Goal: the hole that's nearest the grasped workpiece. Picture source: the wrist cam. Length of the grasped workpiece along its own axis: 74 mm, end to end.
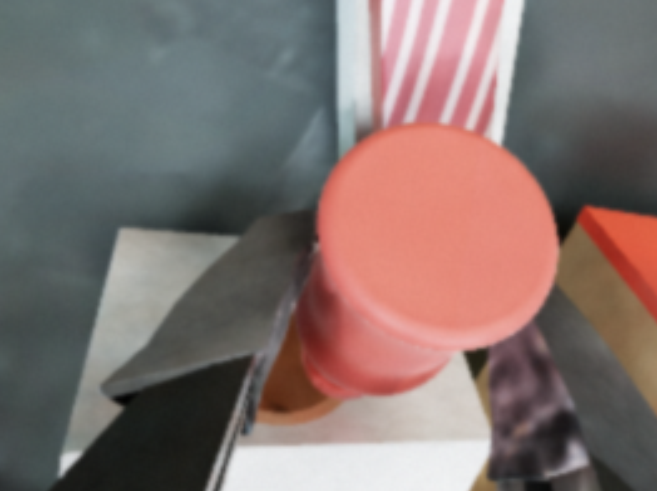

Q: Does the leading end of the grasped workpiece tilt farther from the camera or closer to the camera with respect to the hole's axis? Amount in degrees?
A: 28° farther

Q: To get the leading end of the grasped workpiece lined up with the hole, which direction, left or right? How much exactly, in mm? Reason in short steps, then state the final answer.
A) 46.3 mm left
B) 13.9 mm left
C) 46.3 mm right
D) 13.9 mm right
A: Leading end at (346, 351), hole at (280, 352)
Gap along the axis ≈ 5.8 mm
Pushed straight in, it lands at (340, 368)
Its miss has a component of 61.9 px right
Scale that way ≈ 4.44 px/mm
Offset = 61.9 / 4.44 = 13.9 mm
Final answer: B
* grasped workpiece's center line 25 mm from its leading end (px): (369, 320)
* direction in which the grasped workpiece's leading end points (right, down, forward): [-0.24, 0.55, 0.80]
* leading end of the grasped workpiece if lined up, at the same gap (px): (285, 334)
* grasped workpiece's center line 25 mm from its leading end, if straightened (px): (377, 267)
